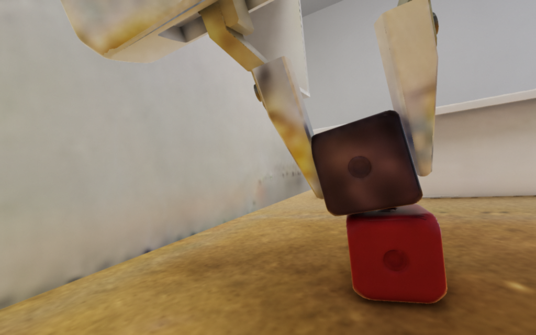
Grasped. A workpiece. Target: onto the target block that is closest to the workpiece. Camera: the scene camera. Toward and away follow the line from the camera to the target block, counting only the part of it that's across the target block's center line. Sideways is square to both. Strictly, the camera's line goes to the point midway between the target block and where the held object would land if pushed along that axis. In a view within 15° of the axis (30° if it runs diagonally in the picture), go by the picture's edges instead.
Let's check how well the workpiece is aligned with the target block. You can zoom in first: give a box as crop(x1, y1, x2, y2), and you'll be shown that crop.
crop(270, 60, 480, 270)
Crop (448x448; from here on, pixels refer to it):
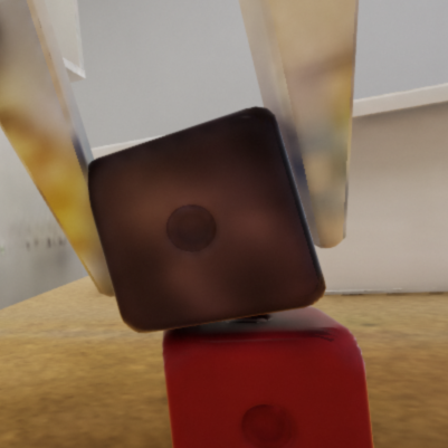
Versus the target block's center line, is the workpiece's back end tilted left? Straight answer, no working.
Yes
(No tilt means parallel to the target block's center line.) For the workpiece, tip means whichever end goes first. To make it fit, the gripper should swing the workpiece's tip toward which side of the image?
Left
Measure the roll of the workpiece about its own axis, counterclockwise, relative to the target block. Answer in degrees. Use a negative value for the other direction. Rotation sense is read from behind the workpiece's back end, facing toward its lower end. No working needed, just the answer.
-10
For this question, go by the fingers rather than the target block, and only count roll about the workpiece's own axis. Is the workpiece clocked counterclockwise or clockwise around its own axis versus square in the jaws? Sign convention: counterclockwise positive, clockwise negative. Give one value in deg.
-10
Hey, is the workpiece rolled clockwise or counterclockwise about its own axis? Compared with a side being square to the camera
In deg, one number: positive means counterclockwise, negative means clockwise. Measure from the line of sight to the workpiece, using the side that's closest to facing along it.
-8
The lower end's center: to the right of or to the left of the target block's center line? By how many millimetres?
3.2 mm left
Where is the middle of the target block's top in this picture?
(245, 318)
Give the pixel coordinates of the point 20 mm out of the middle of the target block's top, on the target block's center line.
(234, 221)
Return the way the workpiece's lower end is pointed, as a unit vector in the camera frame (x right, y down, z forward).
[0.26, 0.97, -0.05]
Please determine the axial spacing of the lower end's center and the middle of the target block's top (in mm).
3.0
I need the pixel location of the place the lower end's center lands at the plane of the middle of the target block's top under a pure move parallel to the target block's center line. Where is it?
(228, 319)
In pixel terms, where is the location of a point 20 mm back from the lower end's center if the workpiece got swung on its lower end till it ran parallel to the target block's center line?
(216, 208)
